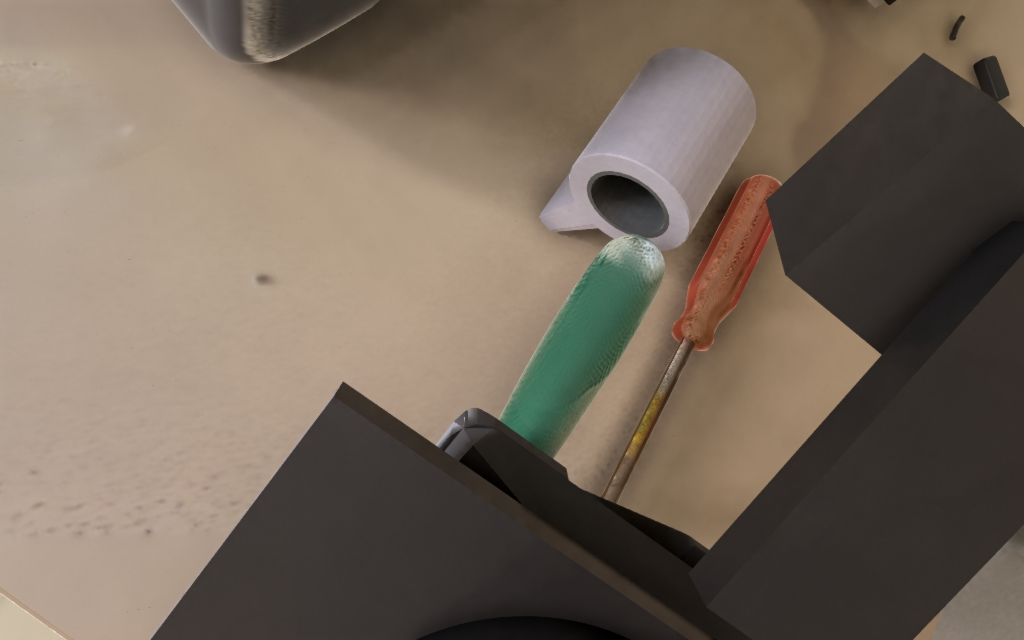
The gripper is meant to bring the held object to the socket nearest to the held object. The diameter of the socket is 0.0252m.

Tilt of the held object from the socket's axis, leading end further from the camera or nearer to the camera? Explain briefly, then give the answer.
Leading end at (646, 243)
50 mm back along its center line: (561, 380)
If it were straight, that would be at (563, 377)
The difference has a component of 4.3 px further from the camera
At about 1.22 px/mm, that's 4.3 / 1.22 = 3.5 mm
Its back end leans asin(3.5 / 50) = 4° that way, so its leading end points nearer to the camera
Answer: nearer

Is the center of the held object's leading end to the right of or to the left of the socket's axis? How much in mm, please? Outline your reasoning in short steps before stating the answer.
Leading end at (646, 243), socket at (627, 205)
Gap along the axis ≈ 7.7 mm
Pushed straight in, it lands at (657, 224)
Its miss has a component of 35.8 px to the right
Scale that way ≈ 3.31 px/mm
Offset = 35.8 / 3.31 = 10.8 mm
Answer: 10.8 mm right

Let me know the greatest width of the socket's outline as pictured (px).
82

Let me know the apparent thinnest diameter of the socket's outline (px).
47

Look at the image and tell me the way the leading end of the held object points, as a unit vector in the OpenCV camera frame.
[0.53, -0.80, 0.30]

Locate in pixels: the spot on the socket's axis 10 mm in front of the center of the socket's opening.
(611, 229)

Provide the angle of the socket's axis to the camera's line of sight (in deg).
56

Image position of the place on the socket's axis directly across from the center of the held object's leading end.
(615, 224)
